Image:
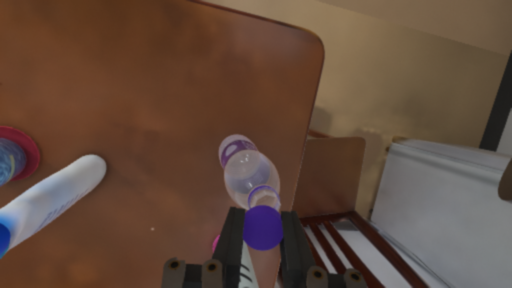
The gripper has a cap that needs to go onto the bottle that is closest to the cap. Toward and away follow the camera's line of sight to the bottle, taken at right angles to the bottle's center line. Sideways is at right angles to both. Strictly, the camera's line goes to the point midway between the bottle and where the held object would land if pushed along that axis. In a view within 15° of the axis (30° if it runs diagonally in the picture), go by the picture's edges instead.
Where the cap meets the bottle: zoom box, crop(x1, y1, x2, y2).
crop(210, 180, 310, 280)
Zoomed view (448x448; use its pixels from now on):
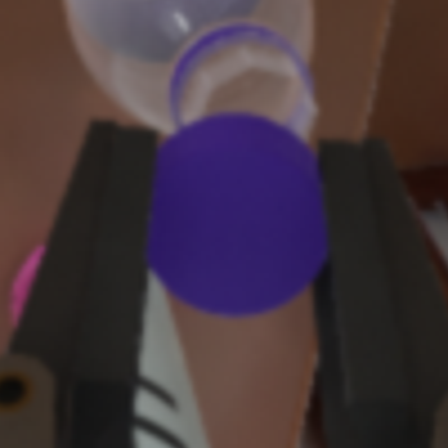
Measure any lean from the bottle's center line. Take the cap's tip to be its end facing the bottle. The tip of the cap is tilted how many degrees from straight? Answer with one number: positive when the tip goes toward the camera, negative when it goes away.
-6°
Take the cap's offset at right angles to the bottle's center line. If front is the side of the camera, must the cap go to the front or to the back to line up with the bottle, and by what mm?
To the back, 6.5 mm.
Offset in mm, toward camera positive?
6.5 mm
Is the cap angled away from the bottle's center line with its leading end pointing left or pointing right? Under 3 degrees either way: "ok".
Right
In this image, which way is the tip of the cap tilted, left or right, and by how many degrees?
Right, 12 degrees
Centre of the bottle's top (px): [255, 121]
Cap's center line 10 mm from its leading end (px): [235, 229]
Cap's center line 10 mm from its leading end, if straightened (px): [248, 229]
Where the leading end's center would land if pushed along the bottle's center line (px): [199, 119]
